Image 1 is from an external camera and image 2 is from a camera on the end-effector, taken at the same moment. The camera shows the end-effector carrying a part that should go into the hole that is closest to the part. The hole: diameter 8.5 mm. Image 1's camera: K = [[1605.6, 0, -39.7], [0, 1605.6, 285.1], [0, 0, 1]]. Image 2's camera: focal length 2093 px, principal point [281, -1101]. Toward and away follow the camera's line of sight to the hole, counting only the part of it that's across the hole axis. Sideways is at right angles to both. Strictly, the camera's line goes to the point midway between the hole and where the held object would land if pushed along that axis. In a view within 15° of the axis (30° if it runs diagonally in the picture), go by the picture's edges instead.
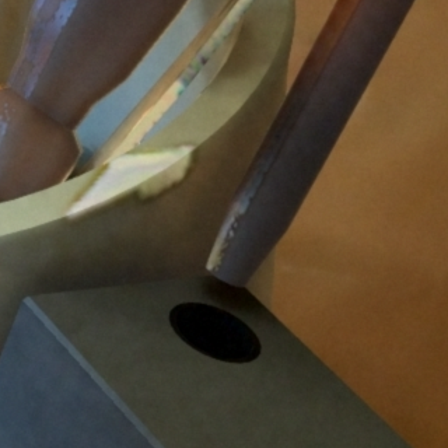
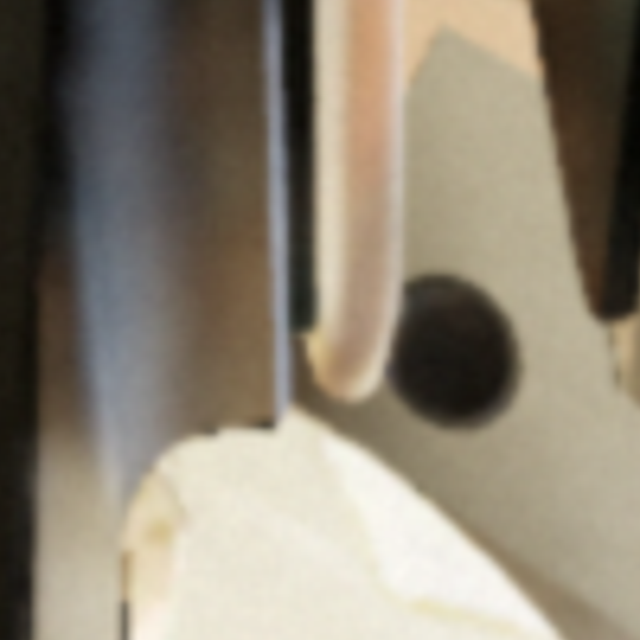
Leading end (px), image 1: [226, 275]
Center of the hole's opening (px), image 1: [215, 332]
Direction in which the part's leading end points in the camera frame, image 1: [-0.40, 0.84, 0.36]
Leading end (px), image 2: [348, 362]
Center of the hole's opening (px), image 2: [449, 350]
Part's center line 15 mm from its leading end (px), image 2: [347, 219]
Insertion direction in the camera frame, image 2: [-0.18, 0.89, 0.43]
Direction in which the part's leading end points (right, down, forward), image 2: [0.02, 0.91, 0.42]
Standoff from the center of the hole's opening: 2.4 mm
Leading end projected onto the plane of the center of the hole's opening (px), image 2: [342, 382]
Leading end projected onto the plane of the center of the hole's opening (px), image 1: [217, 293]

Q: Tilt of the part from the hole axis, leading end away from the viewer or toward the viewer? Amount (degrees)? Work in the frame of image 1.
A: Toward, 11 deg

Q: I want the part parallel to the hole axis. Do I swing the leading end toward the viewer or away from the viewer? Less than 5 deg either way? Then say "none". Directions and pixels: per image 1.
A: Away

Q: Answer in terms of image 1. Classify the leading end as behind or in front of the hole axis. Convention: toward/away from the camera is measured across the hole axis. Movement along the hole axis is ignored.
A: Behind

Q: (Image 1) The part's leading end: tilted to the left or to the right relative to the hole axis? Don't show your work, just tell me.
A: Left

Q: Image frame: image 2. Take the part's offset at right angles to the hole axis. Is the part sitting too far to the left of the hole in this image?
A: Yes

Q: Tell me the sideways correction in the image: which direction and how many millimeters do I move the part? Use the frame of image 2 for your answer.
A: Right, 6.0 mm

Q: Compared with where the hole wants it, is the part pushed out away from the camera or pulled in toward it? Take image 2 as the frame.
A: Pulled in

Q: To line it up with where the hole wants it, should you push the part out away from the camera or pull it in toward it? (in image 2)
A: Push out
